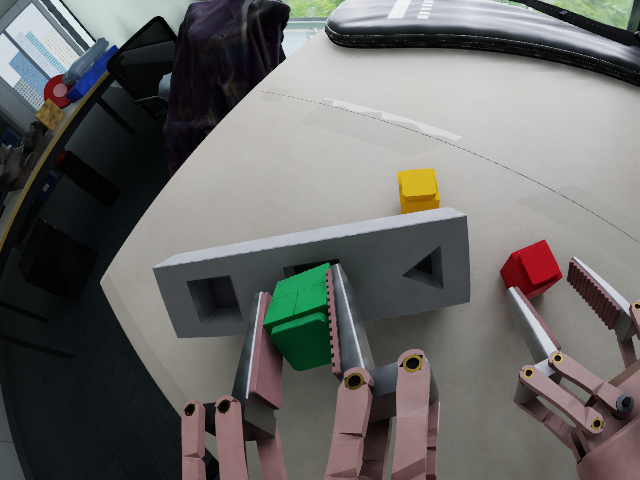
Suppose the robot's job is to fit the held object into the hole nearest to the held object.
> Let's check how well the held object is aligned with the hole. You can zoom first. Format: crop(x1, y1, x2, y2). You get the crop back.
crop(250, 230, 380, 360)
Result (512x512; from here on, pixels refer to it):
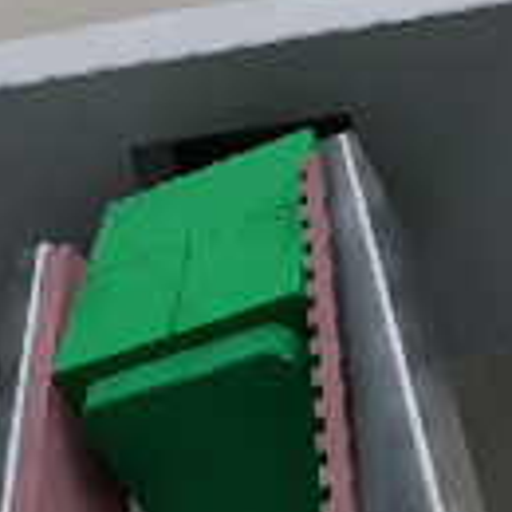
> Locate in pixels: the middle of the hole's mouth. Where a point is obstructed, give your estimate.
(258, 233)
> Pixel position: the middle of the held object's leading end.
(255, 256)
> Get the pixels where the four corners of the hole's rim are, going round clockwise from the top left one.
(128, 147), (348, 112), (385, 315), (176, 342)
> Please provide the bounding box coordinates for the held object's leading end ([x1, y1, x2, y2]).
[106, 126, 401, 368]
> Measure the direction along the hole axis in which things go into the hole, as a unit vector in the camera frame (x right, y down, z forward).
[0.09, -0.24, 0.97]
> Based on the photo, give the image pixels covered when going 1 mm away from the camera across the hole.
6.1
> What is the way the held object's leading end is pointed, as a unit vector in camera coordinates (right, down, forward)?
[0.06, -0.39, 0.92]
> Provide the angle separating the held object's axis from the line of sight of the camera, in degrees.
34 degrees
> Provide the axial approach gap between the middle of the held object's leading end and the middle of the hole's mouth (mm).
7.6 mm
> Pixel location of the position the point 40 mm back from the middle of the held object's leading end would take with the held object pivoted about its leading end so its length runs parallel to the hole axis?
(218, 401)
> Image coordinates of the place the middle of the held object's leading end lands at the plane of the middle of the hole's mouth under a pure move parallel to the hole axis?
(261, 235)
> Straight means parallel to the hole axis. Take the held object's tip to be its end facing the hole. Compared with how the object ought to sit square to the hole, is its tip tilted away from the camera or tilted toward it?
Toward it
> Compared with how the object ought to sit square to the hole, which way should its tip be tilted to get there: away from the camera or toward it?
Away from the camera
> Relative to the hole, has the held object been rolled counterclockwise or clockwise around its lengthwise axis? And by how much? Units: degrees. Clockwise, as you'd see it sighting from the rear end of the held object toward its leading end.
Counterclockwise, 14 degrees
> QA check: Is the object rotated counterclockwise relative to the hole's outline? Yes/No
Yes
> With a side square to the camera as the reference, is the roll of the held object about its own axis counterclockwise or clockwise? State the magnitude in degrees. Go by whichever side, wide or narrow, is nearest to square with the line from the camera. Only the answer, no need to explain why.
Counterclockwise, 32 degrees
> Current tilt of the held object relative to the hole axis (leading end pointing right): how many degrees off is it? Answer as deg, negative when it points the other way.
-4
